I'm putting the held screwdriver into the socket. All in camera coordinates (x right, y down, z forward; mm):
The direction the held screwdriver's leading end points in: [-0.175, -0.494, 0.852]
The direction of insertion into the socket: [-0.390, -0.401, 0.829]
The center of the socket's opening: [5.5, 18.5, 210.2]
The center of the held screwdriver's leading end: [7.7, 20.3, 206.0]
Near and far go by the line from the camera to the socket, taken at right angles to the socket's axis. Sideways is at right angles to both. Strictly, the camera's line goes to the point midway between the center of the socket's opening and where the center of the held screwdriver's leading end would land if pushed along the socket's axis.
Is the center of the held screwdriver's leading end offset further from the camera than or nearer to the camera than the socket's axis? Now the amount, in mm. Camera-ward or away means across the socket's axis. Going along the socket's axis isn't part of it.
Nearer, 0.1 mm
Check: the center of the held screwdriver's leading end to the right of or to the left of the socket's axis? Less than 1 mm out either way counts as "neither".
neither
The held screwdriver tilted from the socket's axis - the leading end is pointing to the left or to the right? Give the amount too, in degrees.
Right, 13°
